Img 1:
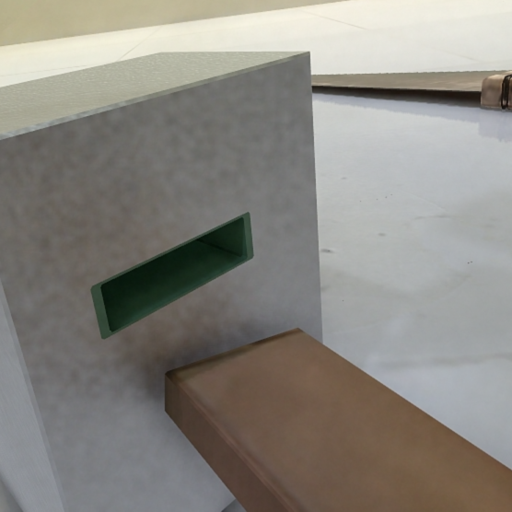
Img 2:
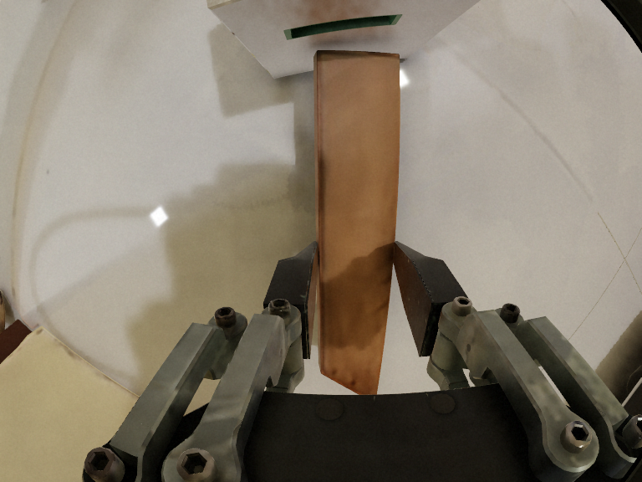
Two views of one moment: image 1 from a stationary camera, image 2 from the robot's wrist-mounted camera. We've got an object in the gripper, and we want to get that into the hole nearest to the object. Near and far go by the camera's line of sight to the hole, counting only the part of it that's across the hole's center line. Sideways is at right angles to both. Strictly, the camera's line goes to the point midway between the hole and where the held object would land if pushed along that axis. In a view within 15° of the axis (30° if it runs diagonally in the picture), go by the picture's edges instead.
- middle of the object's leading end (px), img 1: (233, 364)
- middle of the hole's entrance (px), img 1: (181, 270)
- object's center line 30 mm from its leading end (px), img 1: (337, 454)
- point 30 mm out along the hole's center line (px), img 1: (307, 327)
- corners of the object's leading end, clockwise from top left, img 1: (161, 367), (298, 326), (295, 361), (161, 407)
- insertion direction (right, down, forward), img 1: [-0.64, -0.22, 0.74]
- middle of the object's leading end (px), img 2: (356, 52)
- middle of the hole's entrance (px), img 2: (343, 25)
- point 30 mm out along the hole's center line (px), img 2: (360, 109)
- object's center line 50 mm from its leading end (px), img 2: (357, 171)
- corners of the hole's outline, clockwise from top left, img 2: (289, 29), (397, 15), (390, 24), (292, 38)
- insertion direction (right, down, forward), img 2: [-0.19, -0.92, -0.33]
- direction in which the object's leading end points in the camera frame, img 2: [-0.01, -0.94, -0.34]
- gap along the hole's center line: 4.3 mm
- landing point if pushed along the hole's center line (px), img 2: (354, 42)
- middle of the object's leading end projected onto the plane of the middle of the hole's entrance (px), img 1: (219, 356)
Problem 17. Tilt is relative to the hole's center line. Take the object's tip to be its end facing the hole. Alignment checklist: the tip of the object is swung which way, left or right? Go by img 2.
right
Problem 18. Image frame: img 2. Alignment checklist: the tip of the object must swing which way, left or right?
left
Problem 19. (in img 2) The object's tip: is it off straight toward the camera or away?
Away, by 2°.
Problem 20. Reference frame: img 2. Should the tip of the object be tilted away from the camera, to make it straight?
No
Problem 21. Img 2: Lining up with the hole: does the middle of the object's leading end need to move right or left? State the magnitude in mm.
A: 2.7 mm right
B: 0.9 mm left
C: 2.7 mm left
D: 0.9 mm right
C
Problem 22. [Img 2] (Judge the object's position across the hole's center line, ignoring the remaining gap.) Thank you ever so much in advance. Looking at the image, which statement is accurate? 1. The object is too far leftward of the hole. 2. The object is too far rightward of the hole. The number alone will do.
2
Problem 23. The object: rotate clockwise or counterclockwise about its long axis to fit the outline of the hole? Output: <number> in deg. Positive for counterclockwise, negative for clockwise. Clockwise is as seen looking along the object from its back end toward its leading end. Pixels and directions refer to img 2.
9
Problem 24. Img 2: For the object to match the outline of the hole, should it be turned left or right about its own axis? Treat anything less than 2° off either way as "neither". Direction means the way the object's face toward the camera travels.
left
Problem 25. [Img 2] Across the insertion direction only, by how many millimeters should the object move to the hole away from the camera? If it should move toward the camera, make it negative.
-24.3 mm
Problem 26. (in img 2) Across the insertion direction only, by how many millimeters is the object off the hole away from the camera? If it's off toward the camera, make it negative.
+24.3 mm
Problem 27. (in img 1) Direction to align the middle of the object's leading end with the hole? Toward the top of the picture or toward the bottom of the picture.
up
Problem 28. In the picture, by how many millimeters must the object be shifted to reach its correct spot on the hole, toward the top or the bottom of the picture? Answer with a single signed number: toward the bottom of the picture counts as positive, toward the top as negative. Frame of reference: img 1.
-11.6 mm
